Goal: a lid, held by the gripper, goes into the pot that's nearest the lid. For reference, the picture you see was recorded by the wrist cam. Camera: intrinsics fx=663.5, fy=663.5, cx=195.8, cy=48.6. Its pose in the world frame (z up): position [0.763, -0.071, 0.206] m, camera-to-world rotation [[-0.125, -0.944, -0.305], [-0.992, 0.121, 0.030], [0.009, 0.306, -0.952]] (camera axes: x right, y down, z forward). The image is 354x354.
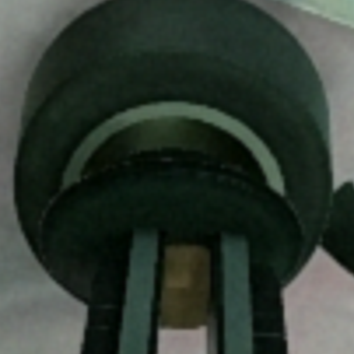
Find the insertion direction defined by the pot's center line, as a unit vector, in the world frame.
[0.00, 0.00, -1.00]
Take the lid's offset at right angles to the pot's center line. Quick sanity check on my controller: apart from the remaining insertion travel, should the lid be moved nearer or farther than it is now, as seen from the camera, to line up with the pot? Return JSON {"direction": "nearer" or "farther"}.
{"direction": "farther"}
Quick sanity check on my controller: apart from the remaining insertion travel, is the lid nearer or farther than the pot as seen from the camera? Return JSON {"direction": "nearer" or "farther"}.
{"direction": "nearer"}
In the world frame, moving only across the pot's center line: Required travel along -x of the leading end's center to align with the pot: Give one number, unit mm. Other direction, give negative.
+6.5
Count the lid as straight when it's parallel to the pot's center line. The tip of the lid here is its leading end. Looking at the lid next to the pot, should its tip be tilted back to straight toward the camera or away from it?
Its tip should be tilted back away from the camera.
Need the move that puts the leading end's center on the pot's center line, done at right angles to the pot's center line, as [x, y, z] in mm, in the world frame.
[-6.5, 1.2, 0.0]
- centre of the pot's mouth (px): [172, 207]
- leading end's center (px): [173, 203]
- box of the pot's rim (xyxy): [74, 116, 270, 289]
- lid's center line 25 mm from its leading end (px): [169, 301]
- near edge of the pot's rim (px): [177, 116]
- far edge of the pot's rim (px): [169, 290]
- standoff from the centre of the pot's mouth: 9.4 mm
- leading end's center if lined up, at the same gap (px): [171, 227]
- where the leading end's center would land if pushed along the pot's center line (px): [174, 184]
